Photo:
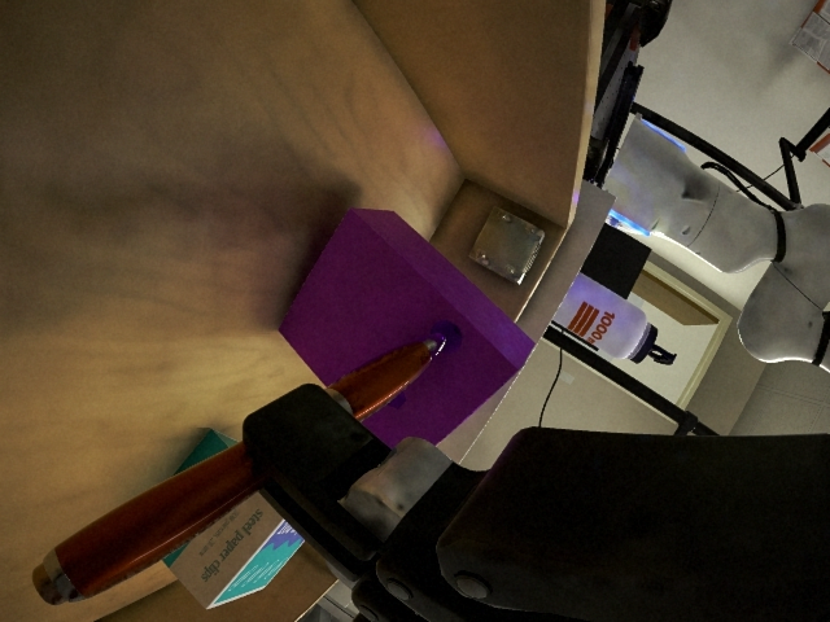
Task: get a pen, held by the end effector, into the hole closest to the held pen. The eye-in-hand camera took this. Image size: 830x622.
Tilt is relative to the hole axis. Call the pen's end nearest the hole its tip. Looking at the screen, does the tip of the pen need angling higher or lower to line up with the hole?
Lower
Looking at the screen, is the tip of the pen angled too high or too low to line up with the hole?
Too high
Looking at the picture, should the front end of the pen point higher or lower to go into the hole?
lower
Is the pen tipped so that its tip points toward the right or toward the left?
Its tip points toward the right.
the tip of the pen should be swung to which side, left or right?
left
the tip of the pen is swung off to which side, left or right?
right
